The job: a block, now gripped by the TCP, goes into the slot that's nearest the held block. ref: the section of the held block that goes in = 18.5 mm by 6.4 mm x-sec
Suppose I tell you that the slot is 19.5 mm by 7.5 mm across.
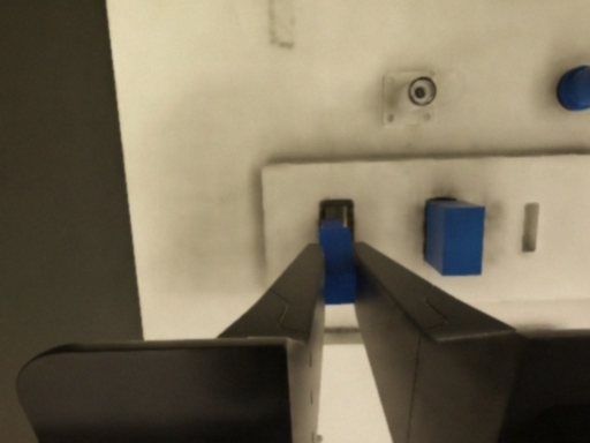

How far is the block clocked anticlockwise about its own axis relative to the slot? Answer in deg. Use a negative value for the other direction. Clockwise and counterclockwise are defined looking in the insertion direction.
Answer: 2
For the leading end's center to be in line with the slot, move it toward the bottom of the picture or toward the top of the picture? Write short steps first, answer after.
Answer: Leading end at [331, 243], slot at [336, 234]
Gap along the axis ≈ 4.6 mm
Pushed straight in, it lands at [330, 240]
Its miss has a component of 6.6 px toward the bottom of the picture
Scale that way ≈ 2.83 px/mm
Offset = 6.6 / 2.83 = 2.3 mm
Final answer: Up
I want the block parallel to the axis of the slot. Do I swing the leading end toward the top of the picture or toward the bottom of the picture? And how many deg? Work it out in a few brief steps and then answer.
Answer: Leading end at [331, 243]
20 mm back along its center line: [337, 276]
If it were straight, that would be at [336, 260]
The difference has a component of 16.4 px toward the bottom of the picture
At about 3.4 px/mm, that's 16.4 / 3.4 = 4.8 mm
Its tail end leans asin(4.8 / 20) = 14° that way, so its leading end points toward the top of the picture
Final answer: Down, 14 degrees
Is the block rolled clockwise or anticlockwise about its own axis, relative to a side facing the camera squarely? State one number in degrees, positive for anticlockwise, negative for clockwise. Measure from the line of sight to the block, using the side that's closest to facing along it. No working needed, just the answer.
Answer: -7
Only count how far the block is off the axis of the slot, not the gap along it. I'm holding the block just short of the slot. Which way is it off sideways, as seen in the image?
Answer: Left.
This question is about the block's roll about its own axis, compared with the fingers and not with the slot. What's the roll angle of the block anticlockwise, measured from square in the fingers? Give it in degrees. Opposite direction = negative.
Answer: 1
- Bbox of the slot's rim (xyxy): [325, 205, 347, 261]
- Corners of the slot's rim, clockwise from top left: [325, 206], [347, 205], [347, 261], [326, 261]
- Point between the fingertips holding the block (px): [332, 259]
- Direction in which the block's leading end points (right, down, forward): [0.01, -0.41, 0.91]
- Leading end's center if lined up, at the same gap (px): [337, 237]
